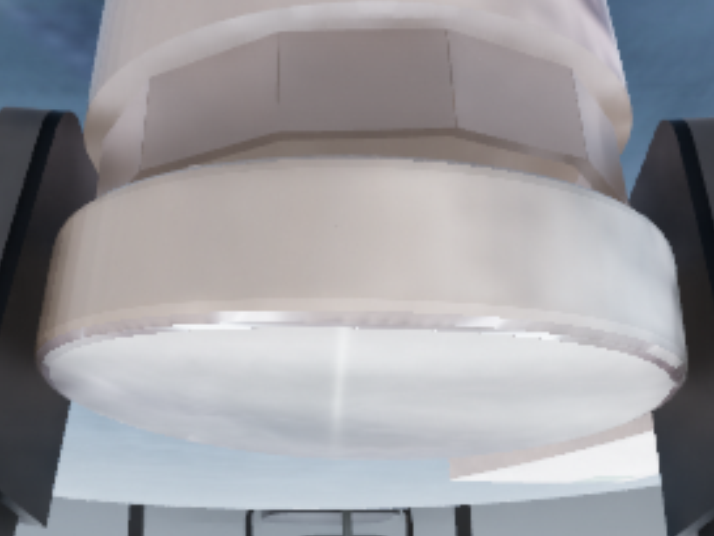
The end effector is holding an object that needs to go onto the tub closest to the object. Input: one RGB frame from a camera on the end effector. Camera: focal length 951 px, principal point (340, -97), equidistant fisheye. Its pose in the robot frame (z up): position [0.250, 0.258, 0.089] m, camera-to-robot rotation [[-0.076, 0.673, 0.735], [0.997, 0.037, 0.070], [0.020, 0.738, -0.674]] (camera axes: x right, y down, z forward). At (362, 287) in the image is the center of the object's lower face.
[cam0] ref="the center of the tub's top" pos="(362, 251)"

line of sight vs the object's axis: 70.6°
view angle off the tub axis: 68.7°
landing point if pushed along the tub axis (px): (361, 249)

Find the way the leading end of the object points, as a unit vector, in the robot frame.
[0.00, 0.05, -1.00]

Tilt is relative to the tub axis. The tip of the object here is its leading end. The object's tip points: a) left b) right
b

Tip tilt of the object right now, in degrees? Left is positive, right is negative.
-3.1°

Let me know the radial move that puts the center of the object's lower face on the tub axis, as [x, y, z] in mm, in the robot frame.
[0.8, 0.1, 0.0]

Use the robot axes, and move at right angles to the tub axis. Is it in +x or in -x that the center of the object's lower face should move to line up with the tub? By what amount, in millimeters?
1 mm +x
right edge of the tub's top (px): (622, 234)

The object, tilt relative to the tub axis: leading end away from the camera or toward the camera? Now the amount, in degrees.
0.2° away
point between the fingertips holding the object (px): (365, 190)
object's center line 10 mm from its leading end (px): (360, 387)
